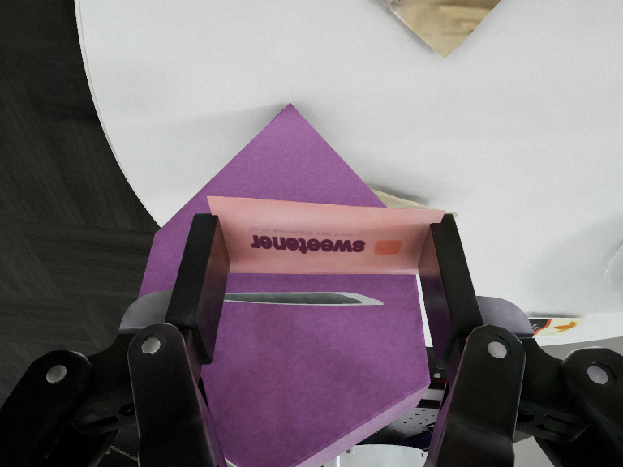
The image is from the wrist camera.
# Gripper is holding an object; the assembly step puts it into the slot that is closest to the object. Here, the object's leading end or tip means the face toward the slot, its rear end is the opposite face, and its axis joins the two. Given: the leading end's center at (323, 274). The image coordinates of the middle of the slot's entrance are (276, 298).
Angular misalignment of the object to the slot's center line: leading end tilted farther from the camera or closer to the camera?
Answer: Closer

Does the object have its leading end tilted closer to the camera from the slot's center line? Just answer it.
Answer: Yes

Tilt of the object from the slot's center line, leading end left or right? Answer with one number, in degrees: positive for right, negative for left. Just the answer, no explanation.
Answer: -2

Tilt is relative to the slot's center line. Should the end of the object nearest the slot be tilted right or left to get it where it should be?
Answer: right

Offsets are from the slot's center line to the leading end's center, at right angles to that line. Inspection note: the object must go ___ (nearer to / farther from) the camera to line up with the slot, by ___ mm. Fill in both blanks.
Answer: Farther from, 6.8 mm

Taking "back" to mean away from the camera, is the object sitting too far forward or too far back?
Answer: too far forward

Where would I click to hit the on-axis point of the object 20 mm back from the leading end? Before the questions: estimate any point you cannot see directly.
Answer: (324, 235)

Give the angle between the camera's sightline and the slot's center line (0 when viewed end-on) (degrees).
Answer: 28

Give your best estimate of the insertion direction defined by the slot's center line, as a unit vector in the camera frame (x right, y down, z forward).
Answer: [0.03, 0.58, 0.82]

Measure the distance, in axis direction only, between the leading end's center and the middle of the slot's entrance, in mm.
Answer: 26.0

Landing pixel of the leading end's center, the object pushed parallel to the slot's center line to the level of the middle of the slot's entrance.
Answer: (324, 309)

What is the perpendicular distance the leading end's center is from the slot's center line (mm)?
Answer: 18.5
